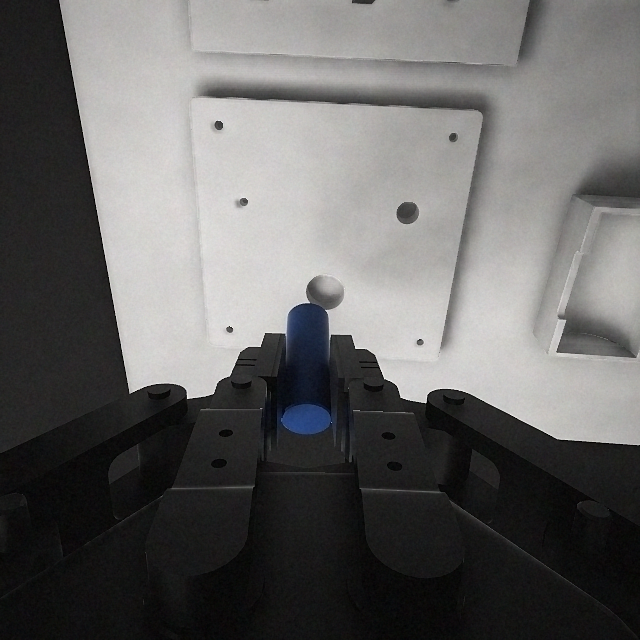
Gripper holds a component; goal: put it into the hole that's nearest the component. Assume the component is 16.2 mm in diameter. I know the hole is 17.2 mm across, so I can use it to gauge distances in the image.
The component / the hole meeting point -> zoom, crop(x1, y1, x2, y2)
crop(220, 240, 430, 450)
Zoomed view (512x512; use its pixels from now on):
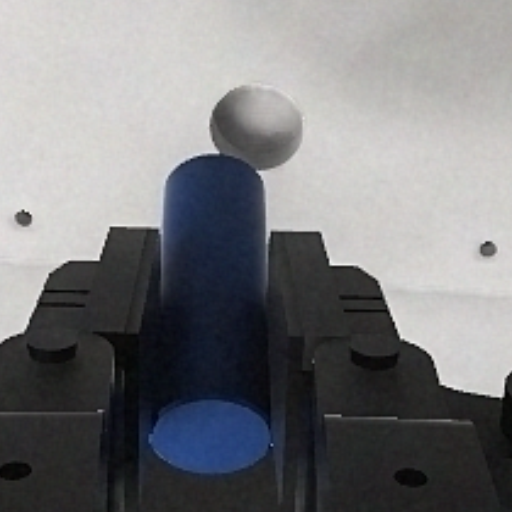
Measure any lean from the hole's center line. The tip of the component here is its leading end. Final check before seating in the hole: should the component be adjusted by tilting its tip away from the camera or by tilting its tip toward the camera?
It should be adjusted by tilting its tip 12° away from the camera.
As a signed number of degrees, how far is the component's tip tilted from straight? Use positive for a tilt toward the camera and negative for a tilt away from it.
+12°
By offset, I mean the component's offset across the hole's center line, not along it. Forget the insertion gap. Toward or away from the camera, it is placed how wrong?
Too much toward the camera
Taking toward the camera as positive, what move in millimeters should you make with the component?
-1.1 mm
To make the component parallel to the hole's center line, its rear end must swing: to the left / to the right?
Left
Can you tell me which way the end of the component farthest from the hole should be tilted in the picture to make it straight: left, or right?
Left
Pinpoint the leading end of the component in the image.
(214, 191)
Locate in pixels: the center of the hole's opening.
(256, 128)
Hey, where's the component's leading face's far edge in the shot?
(208, 228)
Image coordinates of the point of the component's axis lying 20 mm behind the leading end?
(213, 279)
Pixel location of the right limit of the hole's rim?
(303, 135)
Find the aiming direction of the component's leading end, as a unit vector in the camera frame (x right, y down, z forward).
[-0.01, -0.65, 0.76]
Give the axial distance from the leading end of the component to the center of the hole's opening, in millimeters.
29.5
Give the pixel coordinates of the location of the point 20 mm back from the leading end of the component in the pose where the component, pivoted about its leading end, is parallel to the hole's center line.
(203, 254)
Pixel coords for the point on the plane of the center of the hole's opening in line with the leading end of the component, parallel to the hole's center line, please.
(228, 118)
